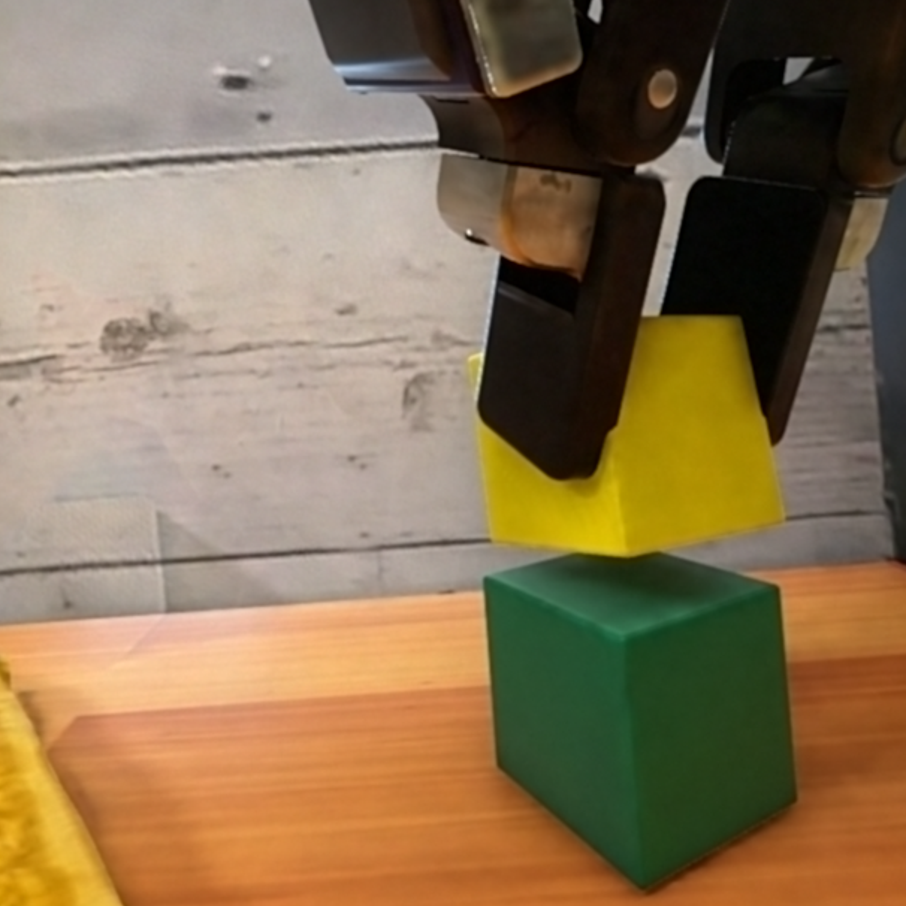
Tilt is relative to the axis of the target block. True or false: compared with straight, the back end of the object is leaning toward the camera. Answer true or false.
false

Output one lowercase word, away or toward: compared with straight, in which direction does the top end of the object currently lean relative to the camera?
away

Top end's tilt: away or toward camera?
away

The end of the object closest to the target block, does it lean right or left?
It leans right.

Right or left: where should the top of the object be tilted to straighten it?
right

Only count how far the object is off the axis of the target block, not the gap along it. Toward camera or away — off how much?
1.2 mm away from the camera.

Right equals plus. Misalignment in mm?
1.6 mm

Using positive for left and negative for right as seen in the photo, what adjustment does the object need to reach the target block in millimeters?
+1.6 mm

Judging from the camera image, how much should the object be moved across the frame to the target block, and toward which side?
1.6 mm toward the left
